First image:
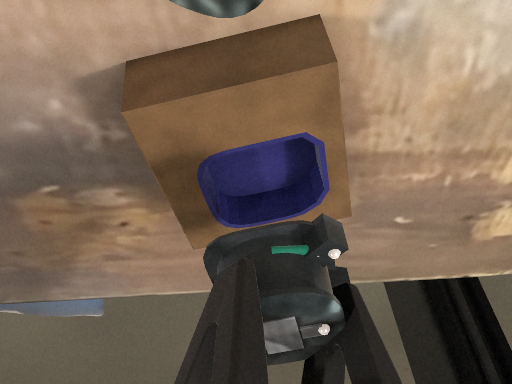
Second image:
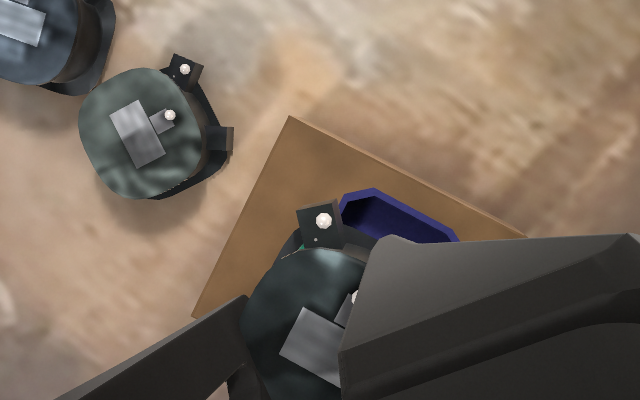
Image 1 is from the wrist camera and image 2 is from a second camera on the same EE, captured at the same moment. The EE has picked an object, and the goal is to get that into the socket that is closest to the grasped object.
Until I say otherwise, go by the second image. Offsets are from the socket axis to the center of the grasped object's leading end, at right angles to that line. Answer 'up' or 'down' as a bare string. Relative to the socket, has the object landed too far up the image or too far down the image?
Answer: up
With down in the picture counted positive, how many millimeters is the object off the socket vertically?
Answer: -4 mm
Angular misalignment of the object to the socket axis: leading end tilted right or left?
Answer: right
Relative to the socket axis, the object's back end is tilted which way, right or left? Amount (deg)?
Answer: left, 2.5°
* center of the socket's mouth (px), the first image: (266, 186)
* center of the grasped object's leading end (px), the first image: (277, 264)
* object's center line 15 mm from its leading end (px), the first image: (284, 312)
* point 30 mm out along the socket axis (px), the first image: (278, 260)
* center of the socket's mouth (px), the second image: (384, 283)
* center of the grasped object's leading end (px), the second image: (350, 308)
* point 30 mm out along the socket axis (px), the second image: (385, 318)
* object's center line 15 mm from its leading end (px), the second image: (342, 333)
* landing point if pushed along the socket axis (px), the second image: (357, 268)
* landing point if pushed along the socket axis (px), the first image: (262, 169)
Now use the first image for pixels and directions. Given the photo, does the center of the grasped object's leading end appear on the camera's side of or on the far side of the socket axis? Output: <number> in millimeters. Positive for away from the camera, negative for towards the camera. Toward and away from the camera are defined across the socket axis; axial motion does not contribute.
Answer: -8
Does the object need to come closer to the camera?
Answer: No.
